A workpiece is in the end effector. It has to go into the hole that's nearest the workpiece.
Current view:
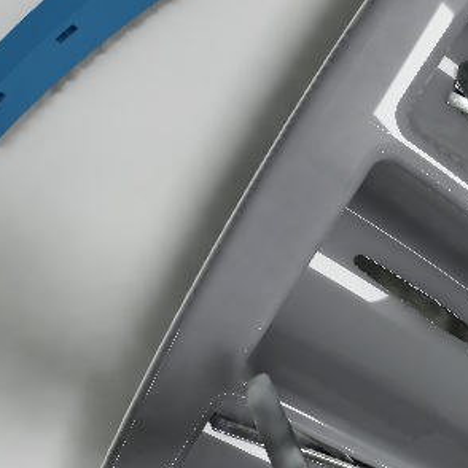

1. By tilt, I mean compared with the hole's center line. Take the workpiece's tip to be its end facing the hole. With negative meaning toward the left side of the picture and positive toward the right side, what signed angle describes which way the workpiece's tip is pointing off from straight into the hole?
+5°

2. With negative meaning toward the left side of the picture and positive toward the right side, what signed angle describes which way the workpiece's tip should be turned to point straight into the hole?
-5°

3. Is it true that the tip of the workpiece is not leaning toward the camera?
Yes

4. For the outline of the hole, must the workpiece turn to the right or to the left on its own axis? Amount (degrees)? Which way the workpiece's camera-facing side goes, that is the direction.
0°

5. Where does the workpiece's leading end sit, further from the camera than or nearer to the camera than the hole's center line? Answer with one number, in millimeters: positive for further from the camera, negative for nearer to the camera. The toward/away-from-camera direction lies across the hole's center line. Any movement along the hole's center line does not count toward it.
0
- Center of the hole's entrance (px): [66, 33]
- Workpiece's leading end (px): [254, 380]
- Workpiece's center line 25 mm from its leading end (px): [282, 443]
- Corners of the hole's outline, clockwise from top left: [54, 39], [72, 23], [78, 28], [60, 43]
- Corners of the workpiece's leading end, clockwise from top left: [240, 386], [263, 371], [268, 373], [245, 388]
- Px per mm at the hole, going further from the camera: 1.4
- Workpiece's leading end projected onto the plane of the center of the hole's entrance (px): [67, 32]
